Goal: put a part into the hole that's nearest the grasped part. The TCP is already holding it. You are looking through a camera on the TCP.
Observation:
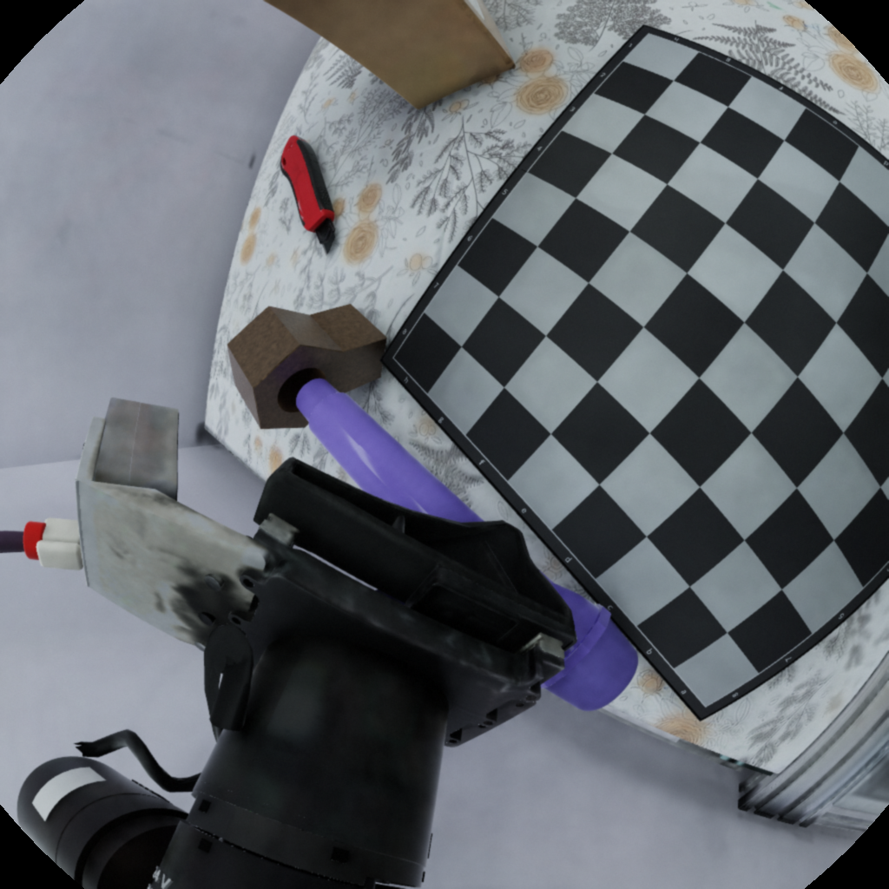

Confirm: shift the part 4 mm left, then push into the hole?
No. Swing the part's tail end 4.0° left, pivoting on its leading end. Then make that move, and slide it straight in.

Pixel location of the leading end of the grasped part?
x=312, y=394

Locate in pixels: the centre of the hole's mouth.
x=302, y=390

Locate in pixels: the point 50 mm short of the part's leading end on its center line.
x=359, y=444

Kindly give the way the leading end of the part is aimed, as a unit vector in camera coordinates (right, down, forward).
[-0.70, -0.63, 0.35]

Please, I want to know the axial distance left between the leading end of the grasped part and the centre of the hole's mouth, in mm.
7 mm

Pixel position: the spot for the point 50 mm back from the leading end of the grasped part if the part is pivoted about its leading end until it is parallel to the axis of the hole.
x=355, y=449
